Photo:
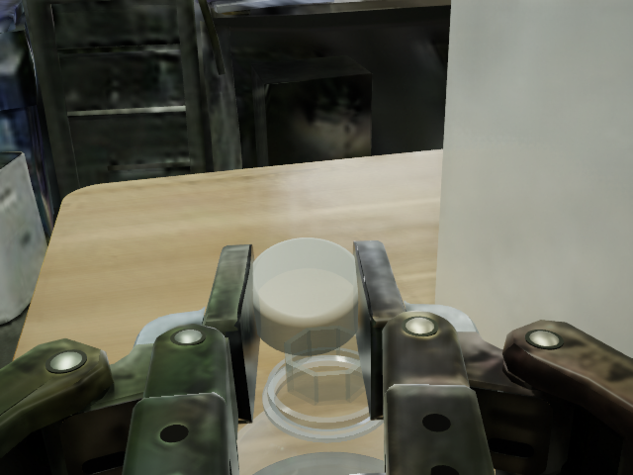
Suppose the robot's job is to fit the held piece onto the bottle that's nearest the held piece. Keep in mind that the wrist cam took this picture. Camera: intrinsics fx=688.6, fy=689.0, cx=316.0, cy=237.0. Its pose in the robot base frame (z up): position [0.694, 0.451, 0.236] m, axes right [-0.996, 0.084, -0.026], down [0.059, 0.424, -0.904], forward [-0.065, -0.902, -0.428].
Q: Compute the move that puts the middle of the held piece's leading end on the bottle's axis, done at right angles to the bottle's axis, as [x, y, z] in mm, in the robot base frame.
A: [-3.9, 5.3, 0.0]

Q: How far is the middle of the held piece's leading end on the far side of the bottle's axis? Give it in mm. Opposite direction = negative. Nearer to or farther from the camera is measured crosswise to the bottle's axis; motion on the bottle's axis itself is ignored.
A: 5

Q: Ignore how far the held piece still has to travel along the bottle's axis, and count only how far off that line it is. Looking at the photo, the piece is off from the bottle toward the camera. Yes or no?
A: No

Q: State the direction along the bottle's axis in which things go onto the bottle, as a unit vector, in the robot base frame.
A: [0.00, 0.00, -1.00]

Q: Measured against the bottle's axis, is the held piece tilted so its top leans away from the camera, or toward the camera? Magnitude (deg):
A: 19° toward

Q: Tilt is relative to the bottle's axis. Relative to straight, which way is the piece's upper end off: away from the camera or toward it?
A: Its upper end is off toward the camera.

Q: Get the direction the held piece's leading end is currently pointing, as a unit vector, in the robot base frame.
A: [-0.03, -0.32, -0.95]

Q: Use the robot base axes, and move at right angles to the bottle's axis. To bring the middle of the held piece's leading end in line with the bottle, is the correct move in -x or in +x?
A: -x
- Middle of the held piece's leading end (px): (306, 309)
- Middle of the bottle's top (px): (327, 349)
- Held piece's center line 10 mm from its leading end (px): (305, 279)
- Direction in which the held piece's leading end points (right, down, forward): [0.03, 0.72, 0.70]
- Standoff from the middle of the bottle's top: 7 mm
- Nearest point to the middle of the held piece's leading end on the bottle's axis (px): (326, 321)
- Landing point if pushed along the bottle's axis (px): (307, 337)
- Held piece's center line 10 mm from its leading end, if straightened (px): (305, 270)
